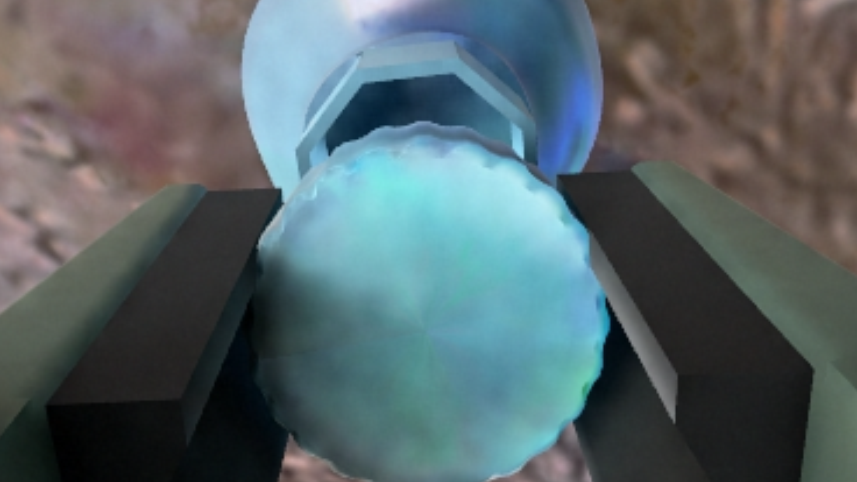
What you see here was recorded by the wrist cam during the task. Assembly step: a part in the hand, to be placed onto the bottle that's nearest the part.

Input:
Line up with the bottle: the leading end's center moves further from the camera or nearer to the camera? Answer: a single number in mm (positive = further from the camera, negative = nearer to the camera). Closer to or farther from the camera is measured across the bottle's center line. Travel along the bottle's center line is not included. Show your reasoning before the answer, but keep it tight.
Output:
Leading end at (424, 281), bottle at (420, 186)
Gap along the axis ≈ 6.4 mm
Pushed straight on, it lands at (424, 261)
Its miss has a component of 75.9 px further from the camera
Scale that way ≈ 9.16 px/mm
Offset = 75.9 / 9.16 = 8.3 mm
Answer: -8.3
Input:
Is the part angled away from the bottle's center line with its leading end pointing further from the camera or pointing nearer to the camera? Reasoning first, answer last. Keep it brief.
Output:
If it were straight, the part would be seen about 19° from end-on
It's seen about 12° from end-on
Its rear end leans 19 - 12 = 7° nearer to the camera, so its leading end points further from the camera
Answer: further
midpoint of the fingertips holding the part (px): (423, 285)
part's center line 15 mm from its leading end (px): (426, 318)
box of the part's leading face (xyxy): [269, 121, 580, 427]
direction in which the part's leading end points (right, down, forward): [-0.01, -0.31, 0.95]
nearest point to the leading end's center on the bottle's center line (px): (420, 201)
